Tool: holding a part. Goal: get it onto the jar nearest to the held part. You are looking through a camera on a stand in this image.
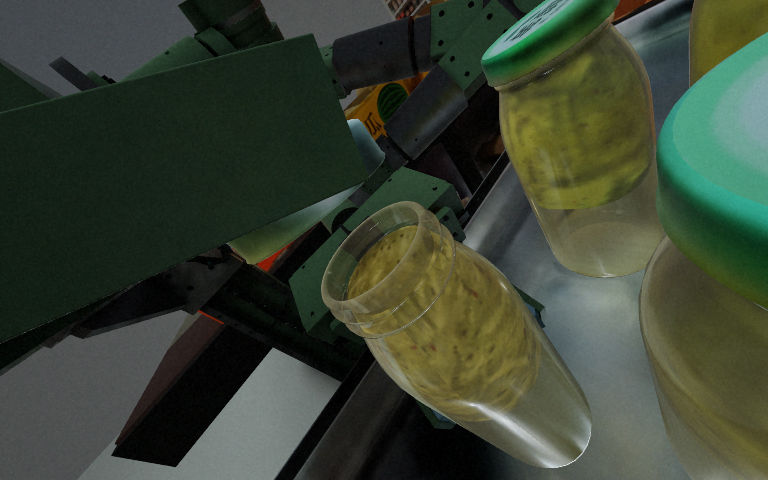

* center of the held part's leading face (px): (318, 205)
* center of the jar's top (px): (367, 247)
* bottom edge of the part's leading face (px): (251, 259)
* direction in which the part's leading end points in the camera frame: [0.57, 0.73, 0.38]
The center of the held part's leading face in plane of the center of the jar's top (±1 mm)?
no
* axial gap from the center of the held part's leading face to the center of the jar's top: 19.3 mm
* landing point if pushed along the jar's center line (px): (359, 243)
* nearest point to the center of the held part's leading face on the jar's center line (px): (324, 206)
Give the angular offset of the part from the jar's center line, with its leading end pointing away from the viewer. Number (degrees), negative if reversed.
-4.3
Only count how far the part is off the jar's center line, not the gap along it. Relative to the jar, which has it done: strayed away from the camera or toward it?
away
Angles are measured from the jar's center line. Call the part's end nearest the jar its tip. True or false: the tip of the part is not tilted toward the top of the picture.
True
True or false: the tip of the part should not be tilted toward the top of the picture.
False
